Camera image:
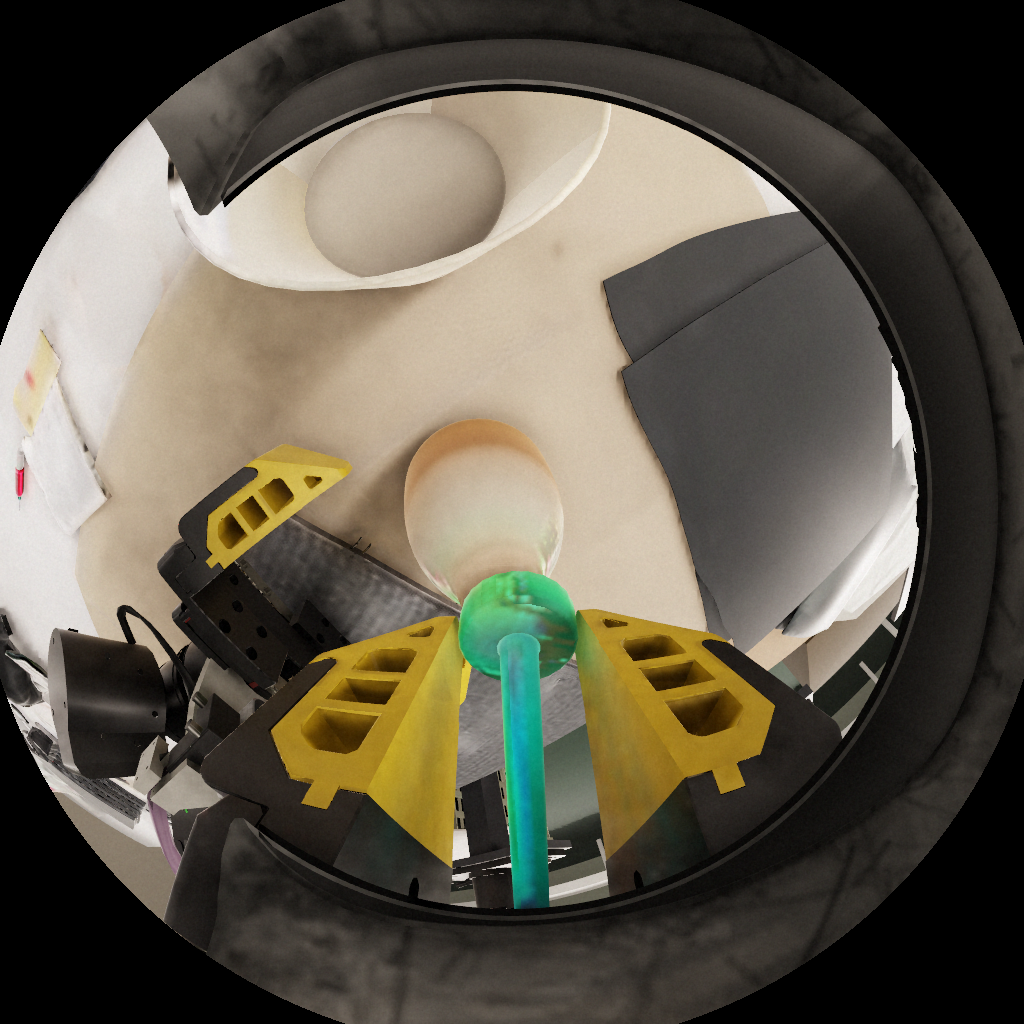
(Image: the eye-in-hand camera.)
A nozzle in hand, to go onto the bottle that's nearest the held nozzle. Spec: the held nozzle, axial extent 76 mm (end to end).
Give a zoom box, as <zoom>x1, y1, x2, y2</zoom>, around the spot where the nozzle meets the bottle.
<zoom>270, 474, 820, 1024</zoom>
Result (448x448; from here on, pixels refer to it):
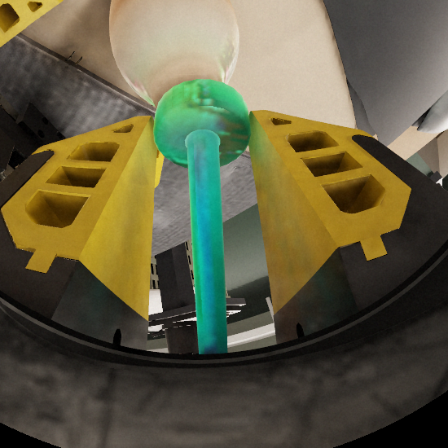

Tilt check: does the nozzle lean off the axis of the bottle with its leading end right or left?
Right

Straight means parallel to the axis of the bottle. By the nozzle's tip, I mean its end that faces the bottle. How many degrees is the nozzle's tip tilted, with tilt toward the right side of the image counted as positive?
9°

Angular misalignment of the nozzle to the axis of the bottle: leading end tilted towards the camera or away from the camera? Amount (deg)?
Away, 6°

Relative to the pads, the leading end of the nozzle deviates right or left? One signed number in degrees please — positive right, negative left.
1

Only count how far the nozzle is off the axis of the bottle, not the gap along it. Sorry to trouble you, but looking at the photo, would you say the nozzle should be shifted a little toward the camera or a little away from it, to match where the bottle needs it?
toward

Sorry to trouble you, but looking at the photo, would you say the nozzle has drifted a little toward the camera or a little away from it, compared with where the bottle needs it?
away

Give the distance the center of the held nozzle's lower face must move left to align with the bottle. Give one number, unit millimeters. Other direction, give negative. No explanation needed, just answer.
2.8

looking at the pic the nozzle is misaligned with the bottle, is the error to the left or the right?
to the right

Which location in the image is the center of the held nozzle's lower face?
(201, 116)

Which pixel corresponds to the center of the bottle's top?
(190, 104)

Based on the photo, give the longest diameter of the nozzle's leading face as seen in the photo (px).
92 px

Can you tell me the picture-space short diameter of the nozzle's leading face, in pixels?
70 px

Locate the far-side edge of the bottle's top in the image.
(196, 127)

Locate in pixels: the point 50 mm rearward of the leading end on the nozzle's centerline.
(205, 249)

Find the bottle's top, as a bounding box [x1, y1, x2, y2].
[155, 76, 224, 128]

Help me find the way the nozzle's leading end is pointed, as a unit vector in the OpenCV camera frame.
[0.00, -0.40, 0.92]

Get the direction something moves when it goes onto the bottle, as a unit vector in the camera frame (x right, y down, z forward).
[-0.17, -0.45, 0.87]

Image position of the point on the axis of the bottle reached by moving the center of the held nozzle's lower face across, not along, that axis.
(192, 113)

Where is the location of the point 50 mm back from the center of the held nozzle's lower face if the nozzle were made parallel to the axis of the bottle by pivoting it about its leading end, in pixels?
(240, 251)

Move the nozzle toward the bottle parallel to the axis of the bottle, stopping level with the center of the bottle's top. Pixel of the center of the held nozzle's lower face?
(199, 106)

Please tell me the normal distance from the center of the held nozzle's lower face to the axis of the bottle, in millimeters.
3.7 mm
